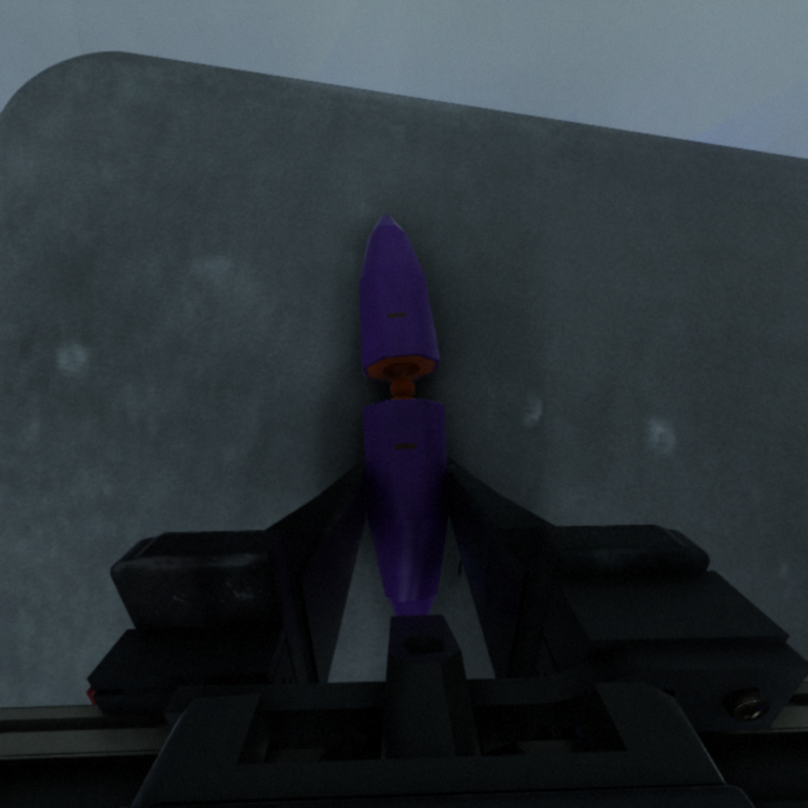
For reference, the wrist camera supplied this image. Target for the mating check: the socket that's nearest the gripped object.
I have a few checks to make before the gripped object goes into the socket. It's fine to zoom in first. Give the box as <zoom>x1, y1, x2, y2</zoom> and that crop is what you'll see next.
<zoom>340, 340, 460, 460</zoom>
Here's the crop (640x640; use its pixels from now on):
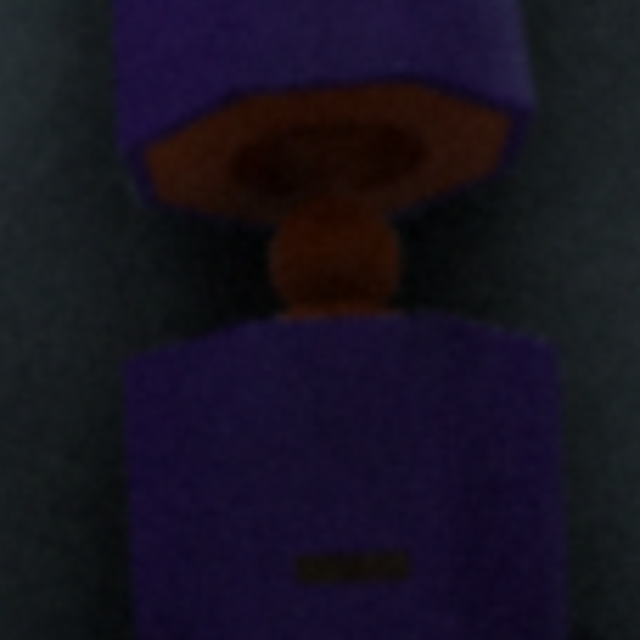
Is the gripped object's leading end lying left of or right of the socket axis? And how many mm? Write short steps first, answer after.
Leading end at (332, 199), socket at (328, 159)
Gap along the axis ≈ 3.4 mm
Pushed straight in, it lands at (328, 161)
Its miss has a component of 0.3 px right
Scale that way ≈ 11.75 px/mm
Offset = 0.3 / 11.75 = 0.0 mm
Answer: 0.0 mm
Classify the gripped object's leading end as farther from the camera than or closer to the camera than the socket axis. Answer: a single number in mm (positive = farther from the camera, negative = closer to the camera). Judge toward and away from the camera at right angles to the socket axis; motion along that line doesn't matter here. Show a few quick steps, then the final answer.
Leading end at (332, 199), socket at (328, 159)
Gap along the axis ≈ 3.4 mm
Pushed straight in, it lands at (328, 161)
Its miss has a component of 1.6 px farther from the camera
Scale that way ≈ 4.07 px/mm
Offset = 1.6 / 4.07 = 0.4 mm
Answer: 0.4
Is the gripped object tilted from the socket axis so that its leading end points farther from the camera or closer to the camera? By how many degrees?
1° farther
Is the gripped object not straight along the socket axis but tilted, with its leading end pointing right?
Yes
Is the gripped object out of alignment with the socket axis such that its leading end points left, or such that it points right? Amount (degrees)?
3° right
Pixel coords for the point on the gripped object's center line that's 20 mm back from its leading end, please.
(342, 430)
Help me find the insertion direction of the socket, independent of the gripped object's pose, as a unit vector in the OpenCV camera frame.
[-0.10, -0.97, 0.23]
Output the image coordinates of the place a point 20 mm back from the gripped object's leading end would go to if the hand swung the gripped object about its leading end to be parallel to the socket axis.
(356, 430)
